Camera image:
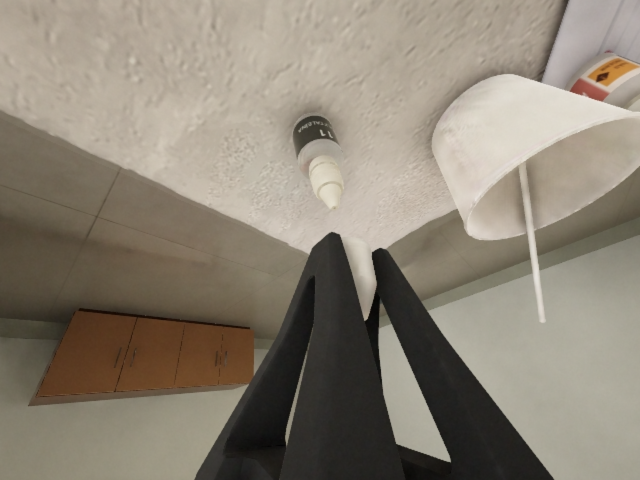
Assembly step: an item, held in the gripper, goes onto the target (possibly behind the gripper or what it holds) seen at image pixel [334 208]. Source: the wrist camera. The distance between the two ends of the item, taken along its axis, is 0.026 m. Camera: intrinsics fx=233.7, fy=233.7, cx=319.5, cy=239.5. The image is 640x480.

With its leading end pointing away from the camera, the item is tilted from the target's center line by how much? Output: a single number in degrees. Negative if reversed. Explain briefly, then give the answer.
If it were straight, the item would be seen about 59° from end-on
It's seen about 59° from end-on
Its rear end leans 59 - 59 = 0°
=> 0
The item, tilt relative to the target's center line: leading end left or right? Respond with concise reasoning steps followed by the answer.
Leading end at (344, 251)
10 mm back along its center line: (347, 275)
If it were straight, that would be at (351, 274)
The difference has a component of 3.1 px left
At about 2.84 px/mm, that's 3.1 / 2.84 = 1.1 mm
Its rear end leans asin(1.1 / 10) = 6° that way, so its leading end points right
=> Right
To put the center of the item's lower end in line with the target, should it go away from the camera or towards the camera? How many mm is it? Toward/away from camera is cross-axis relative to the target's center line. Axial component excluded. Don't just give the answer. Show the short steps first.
Leading end at (344, 251), target at (334, 208)
Gap along the axis ≈ 17.6 mm
Pushed straight on, it lands at (335, 216)
Its miss has a component of 8.6 px away from the camera
Scale that way ≈ 1.6 px/mm
Offset = 8.6 / 1.6 = 5.4 mm
=> 5.4 mm towards
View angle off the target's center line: 48°
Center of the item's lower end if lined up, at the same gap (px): (343, 243)
